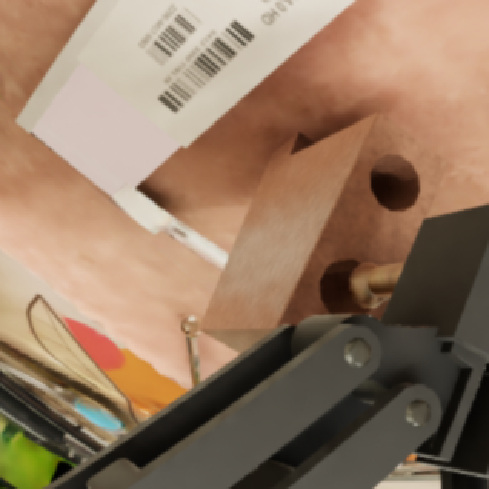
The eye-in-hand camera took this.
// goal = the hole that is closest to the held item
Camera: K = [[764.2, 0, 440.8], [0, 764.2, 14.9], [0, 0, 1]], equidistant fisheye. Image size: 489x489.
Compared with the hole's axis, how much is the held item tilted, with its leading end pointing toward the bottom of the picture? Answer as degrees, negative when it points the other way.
-1
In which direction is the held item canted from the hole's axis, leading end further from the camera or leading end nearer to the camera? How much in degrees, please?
0°
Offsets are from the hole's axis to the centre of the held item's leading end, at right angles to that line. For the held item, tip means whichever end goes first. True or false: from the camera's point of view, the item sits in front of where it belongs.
False
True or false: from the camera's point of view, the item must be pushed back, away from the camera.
False
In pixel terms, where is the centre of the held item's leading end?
[365, 285]
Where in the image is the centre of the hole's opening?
[348, 289]
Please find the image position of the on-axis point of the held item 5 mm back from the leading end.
[380, 284]
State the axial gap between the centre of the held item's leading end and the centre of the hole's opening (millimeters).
1 mm
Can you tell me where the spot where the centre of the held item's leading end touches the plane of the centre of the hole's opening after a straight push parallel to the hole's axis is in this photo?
[362, 286]
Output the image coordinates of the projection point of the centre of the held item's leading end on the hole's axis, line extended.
[351, 289]
